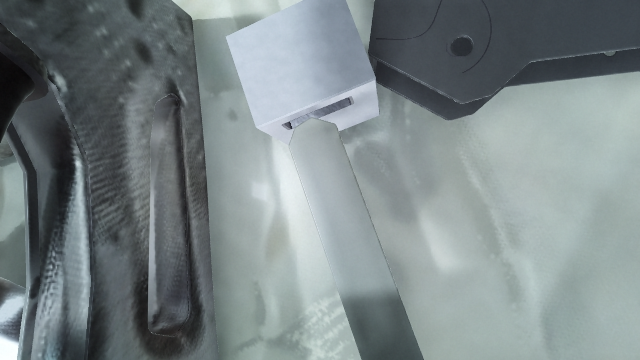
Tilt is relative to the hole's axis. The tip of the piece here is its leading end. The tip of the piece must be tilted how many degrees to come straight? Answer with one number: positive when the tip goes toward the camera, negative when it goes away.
+2°
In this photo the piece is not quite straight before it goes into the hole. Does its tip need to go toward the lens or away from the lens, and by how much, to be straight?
Toward the lens, 2°
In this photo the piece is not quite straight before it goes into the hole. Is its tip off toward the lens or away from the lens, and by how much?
Away from the lens, 2°
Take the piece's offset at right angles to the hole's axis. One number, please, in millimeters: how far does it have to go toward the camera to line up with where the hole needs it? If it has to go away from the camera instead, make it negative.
-4 mm
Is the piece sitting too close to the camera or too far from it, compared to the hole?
Too close
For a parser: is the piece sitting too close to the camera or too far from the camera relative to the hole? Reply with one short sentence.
It is too close to the camera.
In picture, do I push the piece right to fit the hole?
Yes
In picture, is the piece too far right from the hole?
No
